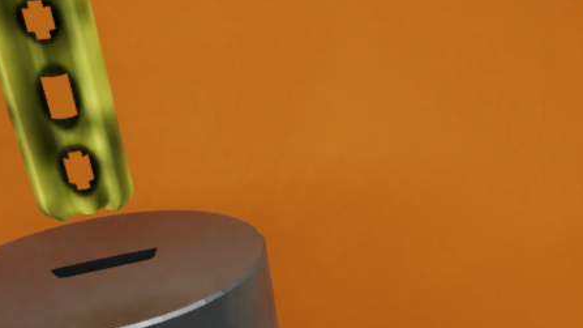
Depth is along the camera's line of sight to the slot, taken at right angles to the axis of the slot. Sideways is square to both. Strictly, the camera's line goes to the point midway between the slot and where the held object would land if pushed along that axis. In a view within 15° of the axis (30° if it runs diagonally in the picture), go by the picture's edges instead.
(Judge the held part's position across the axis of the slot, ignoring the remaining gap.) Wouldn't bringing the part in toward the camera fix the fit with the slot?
No

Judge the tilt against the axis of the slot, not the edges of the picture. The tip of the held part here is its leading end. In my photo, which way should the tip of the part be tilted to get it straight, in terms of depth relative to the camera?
Toward the camera

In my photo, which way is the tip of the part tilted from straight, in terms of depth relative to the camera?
Away from the camera

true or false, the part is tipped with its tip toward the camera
false
